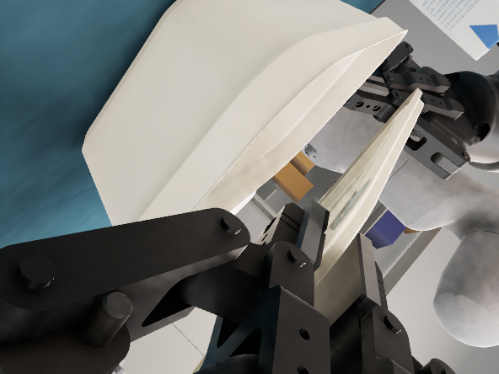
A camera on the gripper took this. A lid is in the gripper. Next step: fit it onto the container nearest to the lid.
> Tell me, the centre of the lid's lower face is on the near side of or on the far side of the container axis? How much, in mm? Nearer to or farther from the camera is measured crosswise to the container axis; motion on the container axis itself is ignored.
Can't tell exactly from this view: somewhere between 24.0 mm to the near side and 2.0 mm to the near side. I'd look again from closer, or from another side.

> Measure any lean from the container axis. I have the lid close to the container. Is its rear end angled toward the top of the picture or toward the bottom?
Top

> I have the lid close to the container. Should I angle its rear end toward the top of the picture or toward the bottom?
Bottom

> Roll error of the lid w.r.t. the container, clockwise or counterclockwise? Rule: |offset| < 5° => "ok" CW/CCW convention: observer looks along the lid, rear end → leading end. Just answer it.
ok

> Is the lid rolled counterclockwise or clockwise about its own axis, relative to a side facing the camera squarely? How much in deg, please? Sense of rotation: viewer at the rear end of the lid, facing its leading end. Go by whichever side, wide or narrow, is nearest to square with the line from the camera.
counterclockwise, 32°
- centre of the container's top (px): (296, 135)
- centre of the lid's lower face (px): (316, 216)
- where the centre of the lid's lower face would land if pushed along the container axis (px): (264, 165)
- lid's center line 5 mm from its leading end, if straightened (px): (323, 223)
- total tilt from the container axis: 5°
